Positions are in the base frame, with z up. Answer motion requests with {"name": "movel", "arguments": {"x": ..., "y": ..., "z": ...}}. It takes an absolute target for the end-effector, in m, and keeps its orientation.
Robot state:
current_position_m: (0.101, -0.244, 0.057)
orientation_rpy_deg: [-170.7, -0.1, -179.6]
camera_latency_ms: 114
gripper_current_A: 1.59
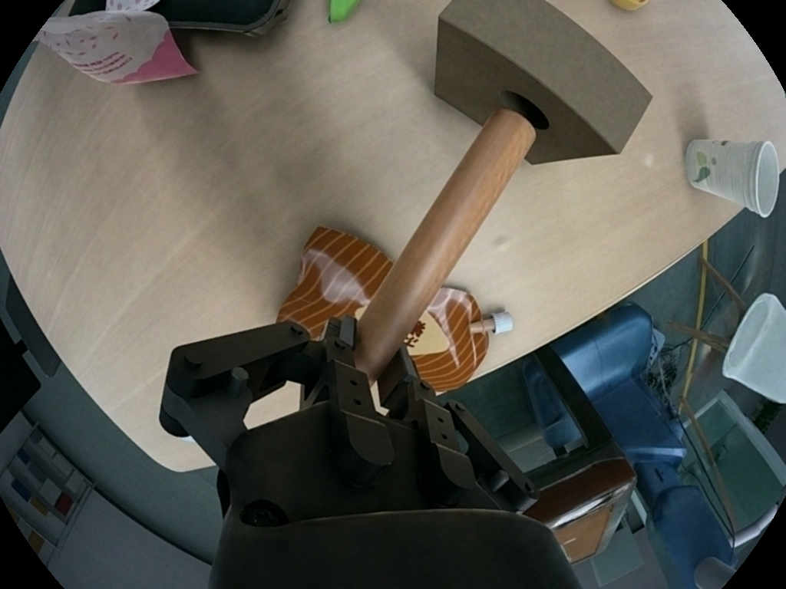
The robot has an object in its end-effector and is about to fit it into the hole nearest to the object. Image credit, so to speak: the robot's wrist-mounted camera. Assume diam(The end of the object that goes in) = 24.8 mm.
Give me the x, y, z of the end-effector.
(0.101, -0.244, 0.057)
